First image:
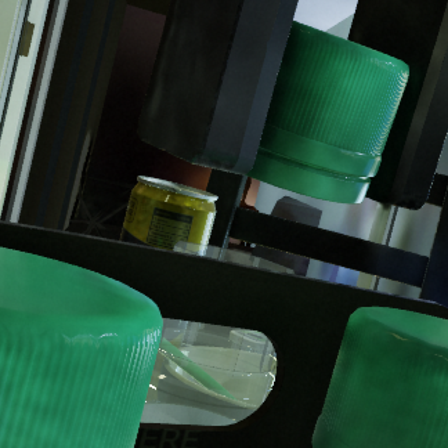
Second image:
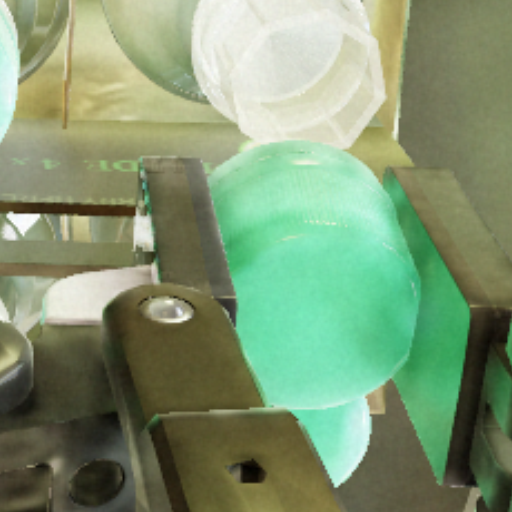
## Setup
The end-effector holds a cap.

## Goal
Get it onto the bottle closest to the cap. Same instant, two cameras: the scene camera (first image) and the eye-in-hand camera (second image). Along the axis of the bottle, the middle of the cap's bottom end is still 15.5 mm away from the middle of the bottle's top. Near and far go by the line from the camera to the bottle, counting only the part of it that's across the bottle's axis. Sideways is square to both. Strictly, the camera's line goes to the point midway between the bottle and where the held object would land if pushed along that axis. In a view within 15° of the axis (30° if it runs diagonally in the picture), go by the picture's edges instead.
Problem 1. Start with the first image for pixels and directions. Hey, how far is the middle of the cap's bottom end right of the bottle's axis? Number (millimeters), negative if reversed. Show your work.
Leading end at (281, 172), bottle at (236, 258)
Gap along the axis ≈ 15.5 mm
Pushed straight on, it lands at (254, 274)
Its miss has a component of 21.3 px right
Scale that way ≈ 6.51 px/mm
Offset = 21.3 / 6.51 = 3.3 mm
Answer: 3.3
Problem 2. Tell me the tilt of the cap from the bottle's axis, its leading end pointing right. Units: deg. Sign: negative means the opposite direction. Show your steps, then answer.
Leading end at (281, 172)
20 mm back along its center line: (325, 38)
If it were straight, that would be at (316, 37)
The difference has a component of 8.3 px right
At about 7.1 px/mm, that's 8.3 / 7.1 = 1.2 mm
Its back end leans asin(1.2 / 20) = 3° that way, so its leading end points left
Answer: -3
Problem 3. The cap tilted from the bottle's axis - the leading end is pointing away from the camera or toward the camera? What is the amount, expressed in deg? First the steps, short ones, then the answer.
If it were straight, the cap would be seen about 90° from end-on
It's seen about 81° from end-on
Its back end leans 90 - 81 = 9° toward the camera, so its leading end points away from the camera
Answer: away, 9°
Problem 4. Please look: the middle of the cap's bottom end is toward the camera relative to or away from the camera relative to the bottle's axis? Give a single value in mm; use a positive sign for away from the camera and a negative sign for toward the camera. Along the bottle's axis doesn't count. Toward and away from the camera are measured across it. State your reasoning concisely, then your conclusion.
The first image: leading end at (281, 172), bottle at (236, 258)
The second image: leading end at (286, 228), bottle at (308, 86)
Let g be the gap along the axis, d the offset away from the first image's camera, and s the offset to the right in the first image
s ≈ 3.3 mm
In the first image it looks 13.7 mm out along the axis: 0.99 g + 0.12 d = 13.7
In the second image it looks -12.0 mm across the axis (right is positive): 0.93 d + 0.36 s = -12.0
Solving: g = 15.6 mm, d = -14.2 mm
Answer: -14.2
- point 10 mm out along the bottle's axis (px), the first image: (251, 199)
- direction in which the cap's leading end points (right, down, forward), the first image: [-0.33, 0.92, 0.22]
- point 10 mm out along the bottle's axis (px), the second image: (324, 109)
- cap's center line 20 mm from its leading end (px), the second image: (311, 322)
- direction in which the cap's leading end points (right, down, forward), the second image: [0.03, -0.50, 0.87]
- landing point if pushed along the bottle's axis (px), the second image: (265, 183)
